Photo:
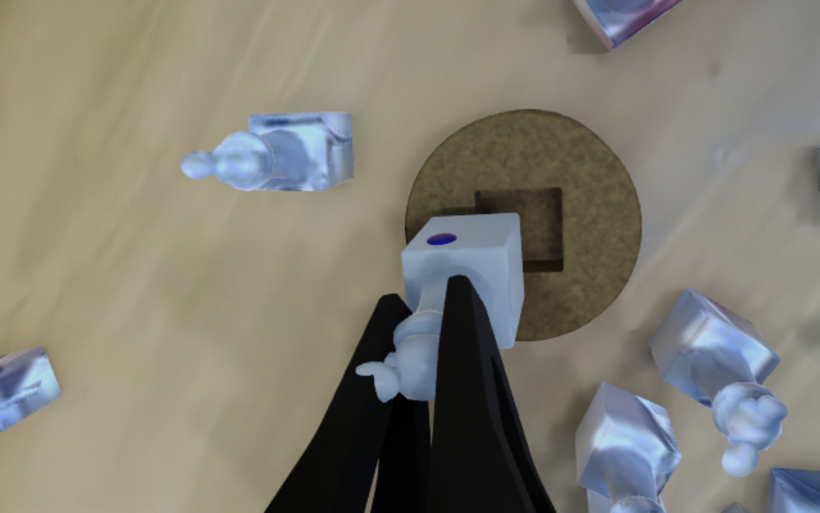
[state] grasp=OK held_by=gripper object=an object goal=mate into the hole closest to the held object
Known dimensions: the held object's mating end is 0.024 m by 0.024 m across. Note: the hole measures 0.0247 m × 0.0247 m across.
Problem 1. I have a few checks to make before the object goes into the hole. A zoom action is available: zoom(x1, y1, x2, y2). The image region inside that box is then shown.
zoom(330, 140, 650, 460)
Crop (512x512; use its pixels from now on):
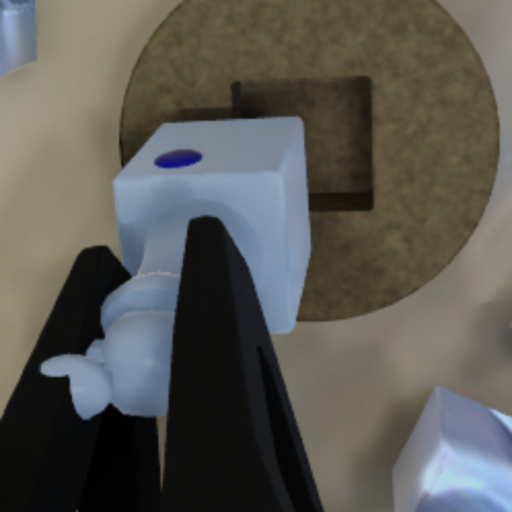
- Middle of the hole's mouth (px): [302, 146]
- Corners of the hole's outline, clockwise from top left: [230, 81], [371, 75], [373, 211], [237, 213]
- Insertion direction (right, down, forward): [0.21, -0.23, 0.95]
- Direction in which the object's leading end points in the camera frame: [0.24, -0.29, 0.93]

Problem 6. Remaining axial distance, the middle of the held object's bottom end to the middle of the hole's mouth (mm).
Can't tell exactly from nearly end-on: about 0 to 19 mm. A look from the side would settle it.
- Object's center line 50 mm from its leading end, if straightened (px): [188, 280]
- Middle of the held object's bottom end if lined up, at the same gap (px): [296, 164]
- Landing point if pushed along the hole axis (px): [245, 167]

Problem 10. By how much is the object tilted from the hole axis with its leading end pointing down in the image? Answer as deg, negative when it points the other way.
-4

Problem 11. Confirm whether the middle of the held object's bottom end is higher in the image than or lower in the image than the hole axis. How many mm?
Lower, 4 mm

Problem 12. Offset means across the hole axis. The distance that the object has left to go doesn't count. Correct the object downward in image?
No

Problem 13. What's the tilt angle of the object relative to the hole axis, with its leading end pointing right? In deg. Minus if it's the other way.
1

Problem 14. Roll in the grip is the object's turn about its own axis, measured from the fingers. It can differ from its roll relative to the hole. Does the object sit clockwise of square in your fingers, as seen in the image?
Yes

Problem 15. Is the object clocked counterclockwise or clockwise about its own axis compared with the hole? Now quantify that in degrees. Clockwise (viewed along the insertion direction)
Counterclockwise, 1 degree

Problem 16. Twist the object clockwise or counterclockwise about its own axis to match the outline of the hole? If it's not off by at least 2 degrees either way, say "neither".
neither
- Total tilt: 4 degrees
